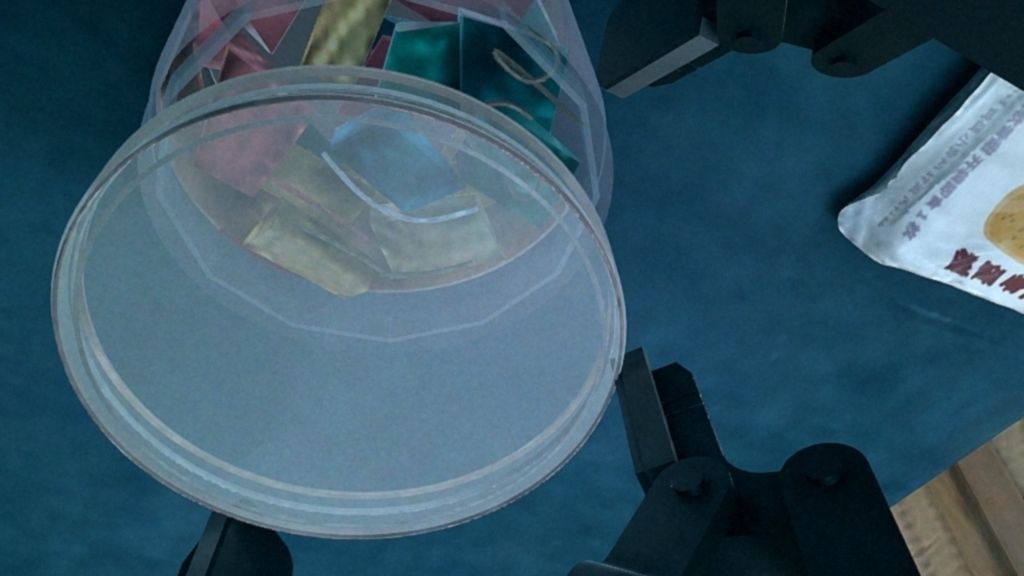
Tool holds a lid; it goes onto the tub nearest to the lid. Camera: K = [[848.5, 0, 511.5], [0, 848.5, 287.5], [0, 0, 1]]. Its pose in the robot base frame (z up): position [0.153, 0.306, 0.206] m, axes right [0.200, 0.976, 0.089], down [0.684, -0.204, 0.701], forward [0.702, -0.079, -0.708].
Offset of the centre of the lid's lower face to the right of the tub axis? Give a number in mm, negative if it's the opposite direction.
-5
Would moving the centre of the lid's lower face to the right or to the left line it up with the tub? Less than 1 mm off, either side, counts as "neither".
right
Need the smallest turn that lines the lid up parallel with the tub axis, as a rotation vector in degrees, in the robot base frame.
[0, 9, 0]
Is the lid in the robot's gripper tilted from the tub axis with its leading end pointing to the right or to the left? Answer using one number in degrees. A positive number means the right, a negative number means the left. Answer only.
3.1
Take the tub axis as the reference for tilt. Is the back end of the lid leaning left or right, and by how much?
Left, 3.1°
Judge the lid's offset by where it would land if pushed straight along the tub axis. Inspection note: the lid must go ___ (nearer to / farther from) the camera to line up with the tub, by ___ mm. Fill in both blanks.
Nearer to, 6 mm
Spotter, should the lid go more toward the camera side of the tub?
Yes
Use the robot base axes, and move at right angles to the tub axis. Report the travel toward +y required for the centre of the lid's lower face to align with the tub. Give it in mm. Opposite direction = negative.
7
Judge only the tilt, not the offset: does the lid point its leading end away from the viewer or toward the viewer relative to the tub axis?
away
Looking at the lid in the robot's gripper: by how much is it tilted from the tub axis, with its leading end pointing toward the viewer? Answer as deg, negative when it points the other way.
-9.0
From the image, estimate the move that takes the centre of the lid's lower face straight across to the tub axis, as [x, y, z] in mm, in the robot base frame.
[-3.8, 6.6, 0.0]
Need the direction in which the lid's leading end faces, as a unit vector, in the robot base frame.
[0.16, 0.00, -0.99]
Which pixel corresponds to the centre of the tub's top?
(384,197)
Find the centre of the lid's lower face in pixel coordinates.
(354,318)
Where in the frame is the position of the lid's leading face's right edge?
(611,335)
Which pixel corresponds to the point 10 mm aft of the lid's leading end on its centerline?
(349,352)
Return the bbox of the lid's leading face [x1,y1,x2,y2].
[76, 65, 617, 495]
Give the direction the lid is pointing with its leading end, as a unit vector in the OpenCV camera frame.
[-0.06, -0.58, 0.81]
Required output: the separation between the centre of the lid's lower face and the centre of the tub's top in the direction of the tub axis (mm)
30 mm
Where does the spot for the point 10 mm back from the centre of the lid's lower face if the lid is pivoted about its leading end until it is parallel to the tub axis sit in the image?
(352,358)
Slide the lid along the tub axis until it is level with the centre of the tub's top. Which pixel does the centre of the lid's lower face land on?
(360,217)
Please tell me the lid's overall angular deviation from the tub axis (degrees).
9.5 deg
